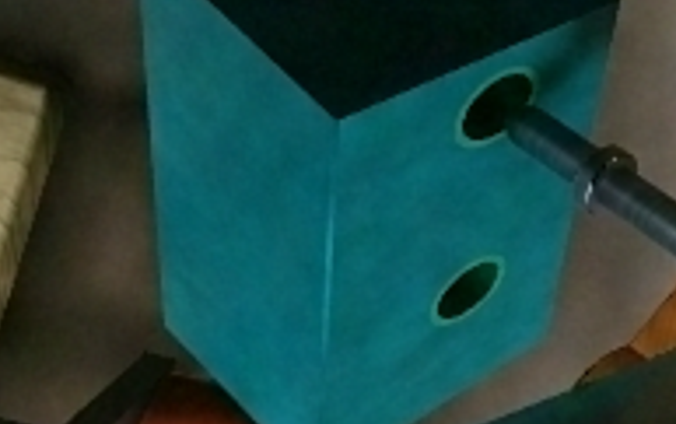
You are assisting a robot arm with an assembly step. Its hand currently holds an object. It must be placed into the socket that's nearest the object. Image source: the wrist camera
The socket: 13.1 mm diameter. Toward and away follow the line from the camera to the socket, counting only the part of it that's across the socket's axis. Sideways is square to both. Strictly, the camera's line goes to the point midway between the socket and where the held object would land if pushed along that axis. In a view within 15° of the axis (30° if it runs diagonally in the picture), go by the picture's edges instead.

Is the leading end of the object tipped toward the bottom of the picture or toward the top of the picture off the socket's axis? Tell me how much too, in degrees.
6 degrees down

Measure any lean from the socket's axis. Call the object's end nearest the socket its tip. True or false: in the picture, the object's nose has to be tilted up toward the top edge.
True

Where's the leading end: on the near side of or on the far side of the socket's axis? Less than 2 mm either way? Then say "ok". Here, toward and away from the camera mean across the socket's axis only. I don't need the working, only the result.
far side

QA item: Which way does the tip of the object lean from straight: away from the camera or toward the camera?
The tip leans 6° away from the camera.

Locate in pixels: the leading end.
(514, 117)

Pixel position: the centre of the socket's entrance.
(497, 107)

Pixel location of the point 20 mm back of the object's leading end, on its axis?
(604, 179)

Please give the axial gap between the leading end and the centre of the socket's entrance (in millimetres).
1

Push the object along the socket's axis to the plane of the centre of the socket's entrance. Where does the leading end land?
(508, 112)
